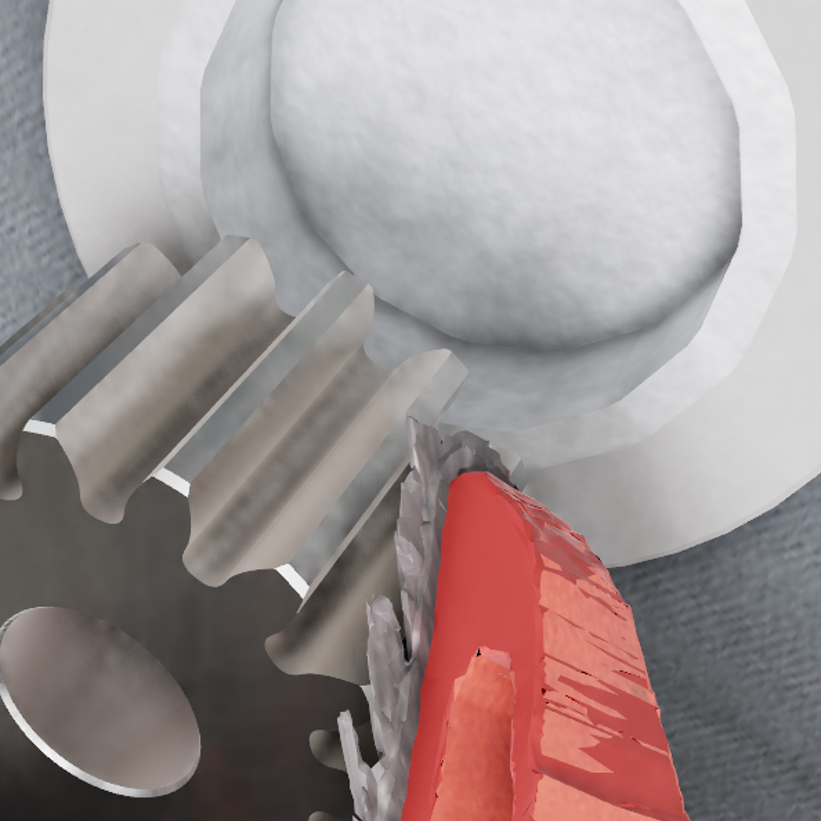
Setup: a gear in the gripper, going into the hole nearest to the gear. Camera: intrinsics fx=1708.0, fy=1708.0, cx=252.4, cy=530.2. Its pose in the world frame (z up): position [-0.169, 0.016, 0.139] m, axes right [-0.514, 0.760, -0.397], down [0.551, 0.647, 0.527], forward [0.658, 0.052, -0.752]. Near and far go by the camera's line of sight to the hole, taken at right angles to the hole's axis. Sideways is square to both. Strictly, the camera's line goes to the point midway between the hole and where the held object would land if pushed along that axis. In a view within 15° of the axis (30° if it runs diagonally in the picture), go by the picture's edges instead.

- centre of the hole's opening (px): (454, 182)
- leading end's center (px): (271, 491)
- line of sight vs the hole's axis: 28.1°
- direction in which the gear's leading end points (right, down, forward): [0.45, -0.55, 0.70]
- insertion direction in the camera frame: [0.40, -0.53, 0.75]
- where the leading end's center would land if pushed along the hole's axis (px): (372, 358)
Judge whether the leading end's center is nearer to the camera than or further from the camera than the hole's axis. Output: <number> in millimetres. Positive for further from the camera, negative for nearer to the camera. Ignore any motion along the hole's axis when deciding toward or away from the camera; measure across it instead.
+17.7
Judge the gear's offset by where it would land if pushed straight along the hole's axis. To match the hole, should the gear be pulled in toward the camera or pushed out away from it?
Pulled in
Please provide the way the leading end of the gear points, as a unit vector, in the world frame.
[-0.08, 0.02, -1.00]
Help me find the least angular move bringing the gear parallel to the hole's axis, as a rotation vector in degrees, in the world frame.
[-1, -5, 0]
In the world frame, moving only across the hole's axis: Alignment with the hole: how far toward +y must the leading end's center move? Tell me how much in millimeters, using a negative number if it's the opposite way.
-4.5
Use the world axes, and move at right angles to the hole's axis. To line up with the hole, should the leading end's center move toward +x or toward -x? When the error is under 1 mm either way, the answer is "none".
-x
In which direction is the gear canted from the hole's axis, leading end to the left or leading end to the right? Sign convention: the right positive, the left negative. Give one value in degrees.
+1.5
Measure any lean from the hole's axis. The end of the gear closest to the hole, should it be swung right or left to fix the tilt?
It should be swung left.
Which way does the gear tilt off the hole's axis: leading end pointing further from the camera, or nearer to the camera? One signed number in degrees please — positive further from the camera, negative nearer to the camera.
-4.4
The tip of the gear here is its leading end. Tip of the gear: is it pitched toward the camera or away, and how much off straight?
Toward, 4.4°
